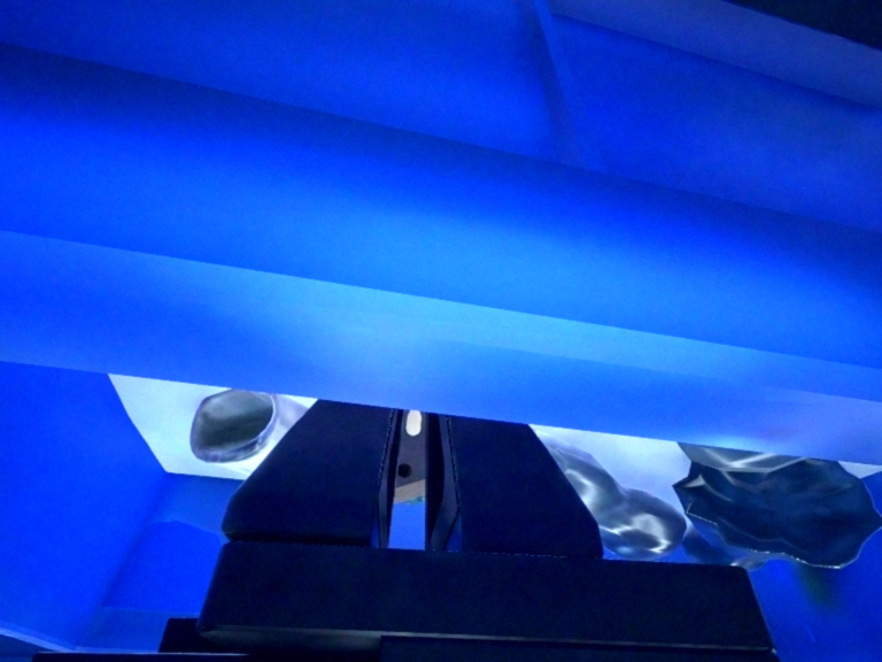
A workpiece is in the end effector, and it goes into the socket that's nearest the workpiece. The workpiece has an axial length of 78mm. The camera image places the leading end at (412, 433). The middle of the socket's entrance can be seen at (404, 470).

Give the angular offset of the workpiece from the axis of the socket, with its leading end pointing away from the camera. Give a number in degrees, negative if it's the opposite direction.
-1
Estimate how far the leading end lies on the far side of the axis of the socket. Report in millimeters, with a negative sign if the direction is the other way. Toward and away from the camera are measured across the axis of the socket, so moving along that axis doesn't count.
+1.5
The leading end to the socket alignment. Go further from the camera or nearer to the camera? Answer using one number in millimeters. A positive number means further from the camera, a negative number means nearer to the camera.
-1.5
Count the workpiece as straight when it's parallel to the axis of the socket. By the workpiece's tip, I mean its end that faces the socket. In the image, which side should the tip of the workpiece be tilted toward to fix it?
Left
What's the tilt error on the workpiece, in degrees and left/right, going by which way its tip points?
7° right
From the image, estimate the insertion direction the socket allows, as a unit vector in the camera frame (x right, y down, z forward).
[-0.20, 0.62, 0.76]
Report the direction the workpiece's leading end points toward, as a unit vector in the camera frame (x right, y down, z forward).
[-0.09, 0.66, 0.75]
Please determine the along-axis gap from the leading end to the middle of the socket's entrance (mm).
27.6
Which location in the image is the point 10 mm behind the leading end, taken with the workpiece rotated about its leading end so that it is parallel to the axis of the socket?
(417, 419)
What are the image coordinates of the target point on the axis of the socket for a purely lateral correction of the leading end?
(415, 438)
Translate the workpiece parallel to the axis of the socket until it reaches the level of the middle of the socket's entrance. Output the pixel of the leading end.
(402, 465)
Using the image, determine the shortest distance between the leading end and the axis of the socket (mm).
2.1
